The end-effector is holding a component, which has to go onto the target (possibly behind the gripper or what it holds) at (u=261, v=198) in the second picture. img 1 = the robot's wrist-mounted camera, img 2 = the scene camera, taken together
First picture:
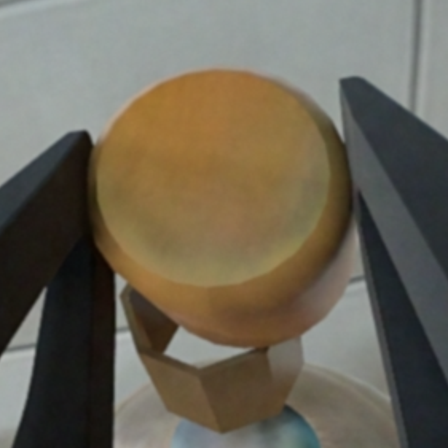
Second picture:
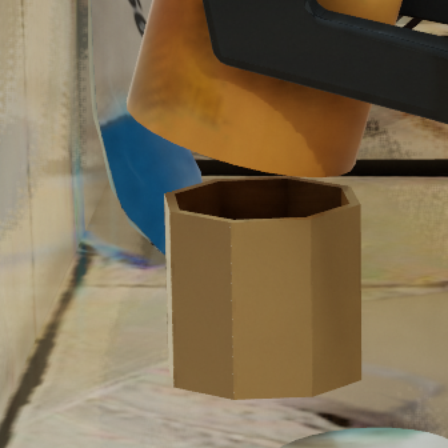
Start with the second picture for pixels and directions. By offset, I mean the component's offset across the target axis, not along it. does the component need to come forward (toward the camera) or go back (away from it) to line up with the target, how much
forward, 8.3 mm

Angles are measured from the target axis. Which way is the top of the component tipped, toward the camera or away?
toward

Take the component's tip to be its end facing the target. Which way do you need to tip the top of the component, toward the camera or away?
away

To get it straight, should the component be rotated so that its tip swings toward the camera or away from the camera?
Toward the camera

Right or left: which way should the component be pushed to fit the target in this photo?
It should be pushed to the right.

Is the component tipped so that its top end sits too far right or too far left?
right

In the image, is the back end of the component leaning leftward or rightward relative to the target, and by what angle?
Rightward, 16°

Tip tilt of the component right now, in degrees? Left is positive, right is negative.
+16°
